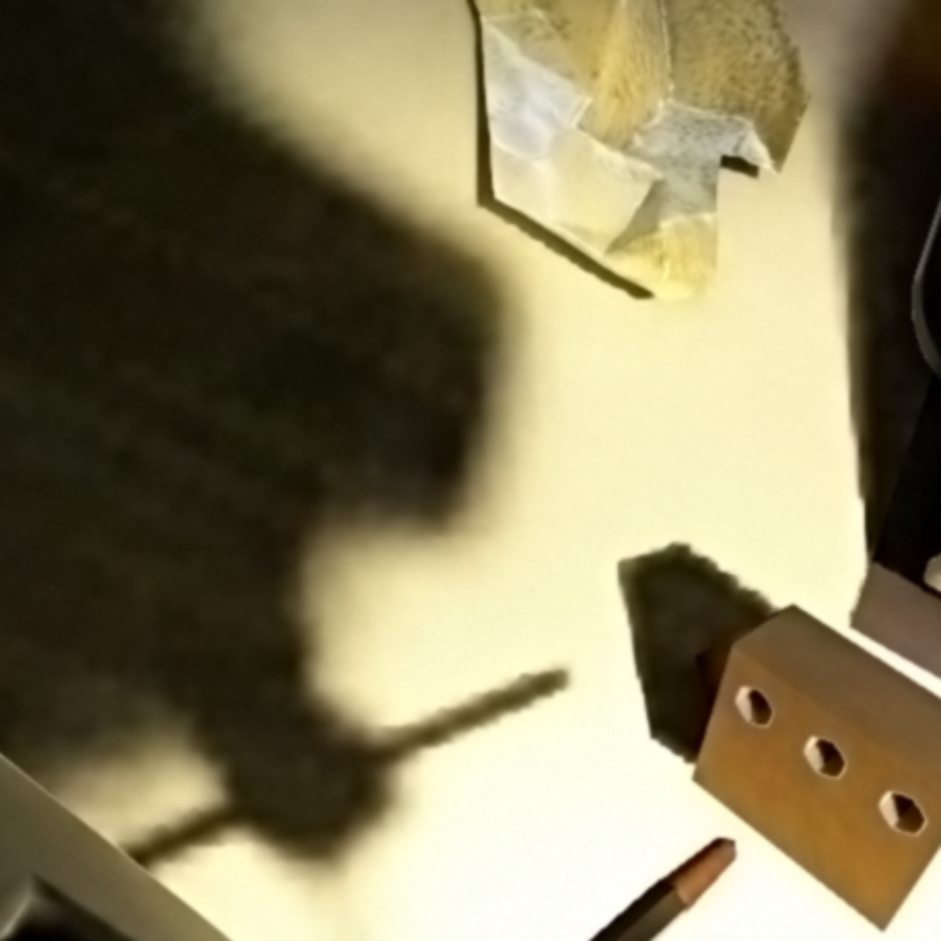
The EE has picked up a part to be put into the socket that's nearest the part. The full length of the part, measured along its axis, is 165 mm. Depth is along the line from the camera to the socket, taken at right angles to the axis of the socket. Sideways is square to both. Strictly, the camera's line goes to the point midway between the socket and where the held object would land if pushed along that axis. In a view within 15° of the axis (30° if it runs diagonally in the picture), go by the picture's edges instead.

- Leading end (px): (735, 840)
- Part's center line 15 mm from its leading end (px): (682, 887)
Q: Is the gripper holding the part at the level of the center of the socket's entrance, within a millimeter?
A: No
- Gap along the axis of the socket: 35 mm
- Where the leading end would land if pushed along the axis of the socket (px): (835, 748)
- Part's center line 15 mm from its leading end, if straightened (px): (683, 887)
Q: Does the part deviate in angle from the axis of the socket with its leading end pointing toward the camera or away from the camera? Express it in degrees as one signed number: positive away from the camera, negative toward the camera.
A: -1
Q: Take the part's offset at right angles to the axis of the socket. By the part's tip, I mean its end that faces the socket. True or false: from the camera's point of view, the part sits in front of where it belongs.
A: True
